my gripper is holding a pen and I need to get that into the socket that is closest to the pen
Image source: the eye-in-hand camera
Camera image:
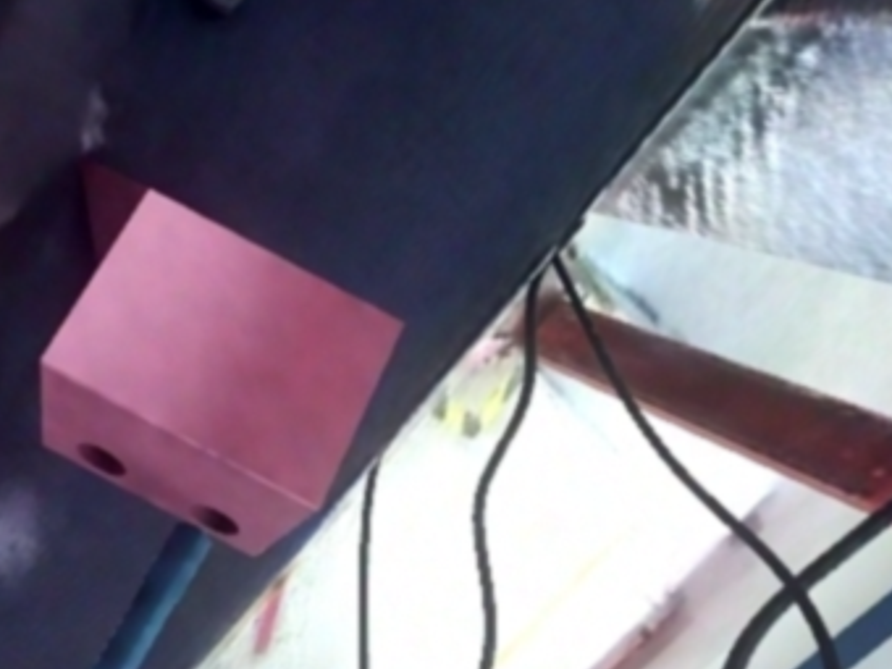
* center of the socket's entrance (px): x=213, y=519
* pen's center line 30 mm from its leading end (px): x=140, y=623
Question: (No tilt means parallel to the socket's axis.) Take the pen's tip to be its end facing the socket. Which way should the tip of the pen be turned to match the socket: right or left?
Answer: Left
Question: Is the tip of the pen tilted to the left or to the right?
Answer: The tip is tilted to the right.
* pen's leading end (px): x=195, y=531
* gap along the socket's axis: 5.4 mm
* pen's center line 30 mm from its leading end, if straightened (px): x=145, y=628
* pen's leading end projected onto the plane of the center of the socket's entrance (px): x=203, y=514
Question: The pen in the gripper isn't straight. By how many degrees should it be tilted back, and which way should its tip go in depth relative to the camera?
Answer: 5°, tip toward the camera
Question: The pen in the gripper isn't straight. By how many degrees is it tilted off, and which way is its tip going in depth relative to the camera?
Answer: 5°, tip away from the camera
